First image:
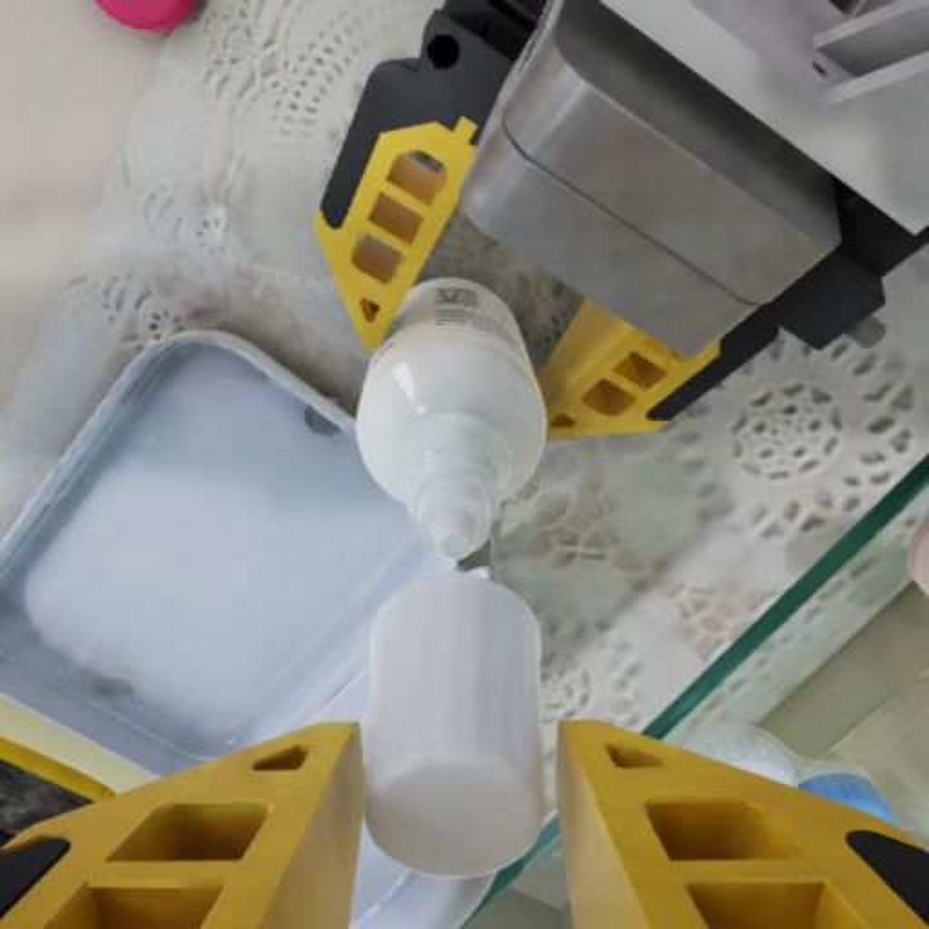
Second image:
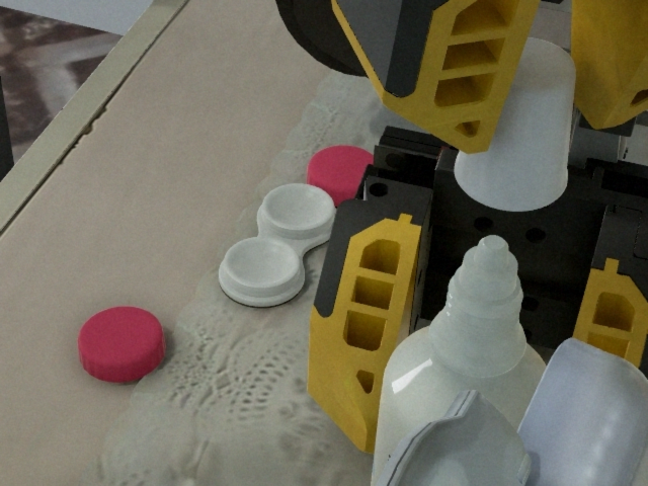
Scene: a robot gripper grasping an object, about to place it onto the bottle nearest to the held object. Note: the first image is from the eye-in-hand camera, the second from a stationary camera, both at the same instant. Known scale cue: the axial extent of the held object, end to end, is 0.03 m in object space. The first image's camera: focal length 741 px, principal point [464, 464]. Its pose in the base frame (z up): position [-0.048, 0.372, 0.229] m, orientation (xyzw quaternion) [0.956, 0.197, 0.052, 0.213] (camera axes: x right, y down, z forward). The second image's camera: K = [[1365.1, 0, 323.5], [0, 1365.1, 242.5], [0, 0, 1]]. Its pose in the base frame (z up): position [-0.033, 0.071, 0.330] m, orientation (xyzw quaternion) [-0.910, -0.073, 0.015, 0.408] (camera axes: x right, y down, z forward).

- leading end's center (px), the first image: [455, 643]
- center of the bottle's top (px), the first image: [455, 546]
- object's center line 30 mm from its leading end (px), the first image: [454, 820]
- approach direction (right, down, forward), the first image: [-0.01, -0.43, 0.90]
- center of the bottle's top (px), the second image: [494, 242]
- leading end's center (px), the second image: [510, 175]
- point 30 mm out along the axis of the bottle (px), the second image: [510, 139]
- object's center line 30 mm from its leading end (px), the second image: [527, 62]
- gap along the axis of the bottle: 22 mm
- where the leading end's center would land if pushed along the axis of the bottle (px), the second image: [498, 250]
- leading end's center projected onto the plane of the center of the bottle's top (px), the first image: [455, 560]
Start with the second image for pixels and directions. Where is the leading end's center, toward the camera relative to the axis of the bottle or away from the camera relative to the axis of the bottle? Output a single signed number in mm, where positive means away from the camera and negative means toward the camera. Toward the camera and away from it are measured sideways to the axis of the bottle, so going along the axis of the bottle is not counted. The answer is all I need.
-3
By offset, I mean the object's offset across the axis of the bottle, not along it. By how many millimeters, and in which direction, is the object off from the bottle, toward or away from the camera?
3 mm toward the camera
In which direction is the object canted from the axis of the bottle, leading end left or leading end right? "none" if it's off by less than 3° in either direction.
none
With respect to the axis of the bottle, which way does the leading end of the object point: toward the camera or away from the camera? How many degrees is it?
0°
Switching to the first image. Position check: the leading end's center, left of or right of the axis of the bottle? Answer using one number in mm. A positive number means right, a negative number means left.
0
